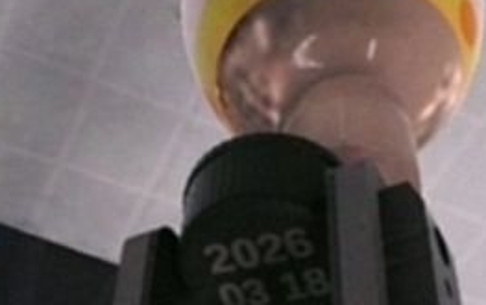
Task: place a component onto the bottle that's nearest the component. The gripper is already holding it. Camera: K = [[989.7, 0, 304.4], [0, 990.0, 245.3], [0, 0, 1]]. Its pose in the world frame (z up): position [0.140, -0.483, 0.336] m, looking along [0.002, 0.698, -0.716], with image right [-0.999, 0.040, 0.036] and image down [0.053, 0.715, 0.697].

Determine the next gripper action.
Tilt the component's rear end 4° to the right and 4° away from the viewer, pivoting on its leading end. Shift the component 14.0 mm to the right and 5.0 mm away from the viewer. Then push it straight on.
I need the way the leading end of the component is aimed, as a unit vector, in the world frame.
[-0.08, 0.06, -1.00]
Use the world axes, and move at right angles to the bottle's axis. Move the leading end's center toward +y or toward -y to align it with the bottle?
+y
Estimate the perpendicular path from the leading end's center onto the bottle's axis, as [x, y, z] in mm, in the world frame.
[-14.1, 4.8, 0.0]
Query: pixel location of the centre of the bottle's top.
(352, 198)
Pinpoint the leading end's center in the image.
(272, 204)
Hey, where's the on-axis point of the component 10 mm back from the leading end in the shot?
(268, 242)
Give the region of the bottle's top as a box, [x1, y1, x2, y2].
[283, 144, 420, 248]
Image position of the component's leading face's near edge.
(266, 130)
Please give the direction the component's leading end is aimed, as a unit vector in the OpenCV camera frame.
[0.04, -0.65, 0.75]
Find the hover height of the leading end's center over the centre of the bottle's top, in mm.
5.7
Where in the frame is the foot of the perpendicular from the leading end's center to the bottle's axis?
(354, 220)
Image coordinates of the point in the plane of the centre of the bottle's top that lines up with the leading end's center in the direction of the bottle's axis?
(272, 182)
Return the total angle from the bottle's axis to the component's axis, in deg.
6
